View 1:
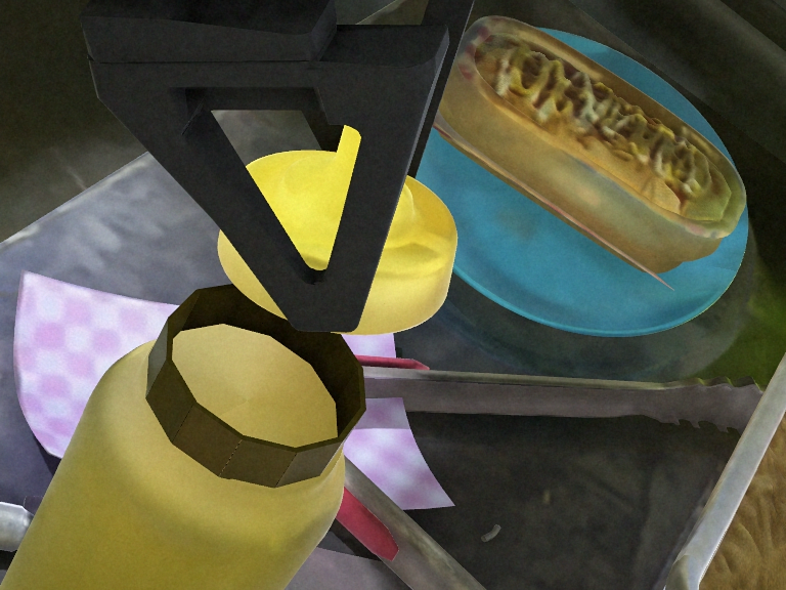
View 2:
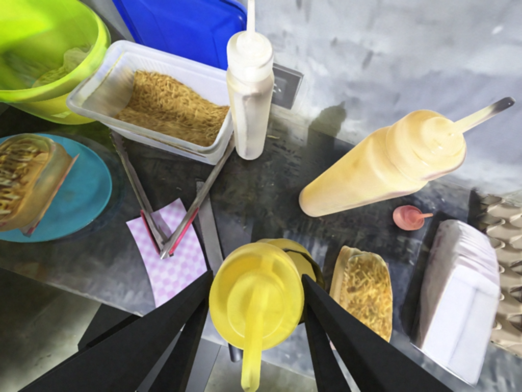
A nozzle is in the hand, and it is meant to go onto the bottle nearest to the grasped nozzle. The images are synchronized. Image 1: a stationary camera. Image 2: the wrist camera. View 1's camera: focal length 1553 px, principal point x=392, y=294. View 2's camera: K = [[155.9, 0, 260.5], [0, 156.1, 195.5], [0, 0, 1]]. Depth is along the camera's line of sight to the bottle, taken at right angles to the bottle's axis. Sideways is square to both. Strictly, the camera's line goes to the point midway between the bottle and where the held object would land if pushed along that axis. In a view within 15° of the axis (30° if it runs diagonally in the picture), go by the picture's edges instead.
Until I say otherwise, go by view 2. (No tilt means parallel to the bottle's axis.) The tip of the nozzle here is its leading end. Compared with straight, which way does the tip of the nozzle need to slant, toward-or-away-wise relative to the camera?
Away from the camera

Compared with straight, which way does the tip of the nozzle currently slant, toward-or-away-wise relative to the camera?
Toward the camera

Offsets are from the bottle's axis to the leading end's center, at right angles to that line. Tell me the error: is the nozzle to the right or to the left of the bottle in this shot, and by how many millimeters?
To the left, 20.4 millimeters

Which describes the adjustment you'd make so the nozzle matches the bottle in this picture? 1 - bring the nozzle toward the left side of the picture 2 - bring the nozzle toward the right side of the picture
2

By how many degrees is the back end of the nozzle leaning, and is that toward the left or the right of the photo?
12°, toward the left.

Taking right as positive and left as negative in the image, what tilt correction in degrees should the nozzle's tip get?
-12°

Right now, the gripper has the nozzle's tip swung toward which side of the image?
Right

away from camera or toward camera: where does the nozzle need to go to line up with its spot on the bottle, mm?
away from camera, 17.6 mm
